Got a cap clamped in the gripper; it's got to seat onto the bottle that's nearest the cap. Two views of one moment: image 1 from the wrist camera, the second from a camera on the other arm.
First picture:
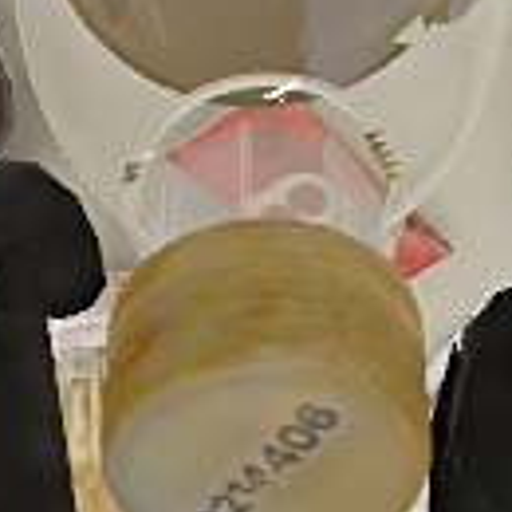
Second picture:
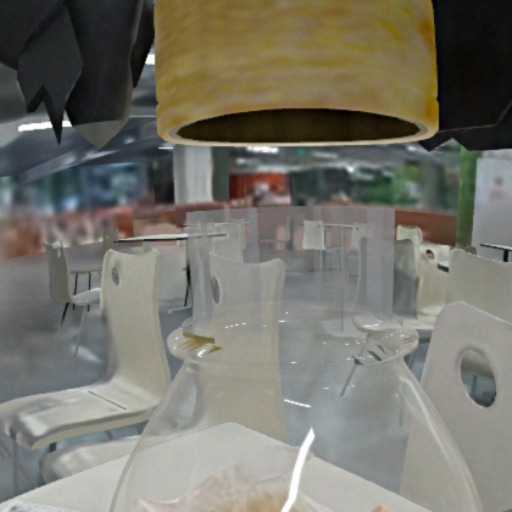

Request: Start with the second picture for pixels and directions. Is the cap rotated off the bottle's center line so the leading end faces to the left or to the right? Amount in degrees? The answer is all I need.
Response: right, 1°

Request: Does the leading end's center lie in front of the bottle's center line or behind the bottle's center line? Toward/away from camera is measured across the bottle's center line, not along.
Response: in front

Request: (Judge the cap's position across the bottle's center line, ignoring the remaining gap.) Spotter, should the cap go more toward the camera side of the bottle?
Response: No

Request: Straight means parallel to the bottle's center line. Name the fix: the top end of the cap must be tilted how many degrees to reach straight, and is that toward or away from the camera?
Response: 2 degrees toward the camera

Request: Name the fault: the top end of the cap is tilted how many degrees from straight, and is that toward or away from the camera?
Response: 2 degrees away from the camera
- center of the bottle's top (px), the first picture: x=267, y=302
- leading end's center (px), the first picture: x=264, y=338
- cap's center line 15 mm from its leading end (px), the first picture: x=264, y=461
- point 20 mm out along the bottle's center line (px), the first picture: x=267, y=451
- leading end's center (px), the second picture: x=298, y=130
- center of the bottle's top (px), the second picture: x=288, y=205
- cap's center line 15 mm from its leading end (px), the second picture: x=293, y=10
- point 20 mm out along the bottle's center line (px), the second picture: x=284, y=45
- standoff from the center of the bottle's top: 9 mm
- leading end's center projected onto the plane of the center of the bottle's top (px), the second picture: x=299, y=205
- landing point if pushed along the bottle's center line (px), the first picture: x=264, y=276
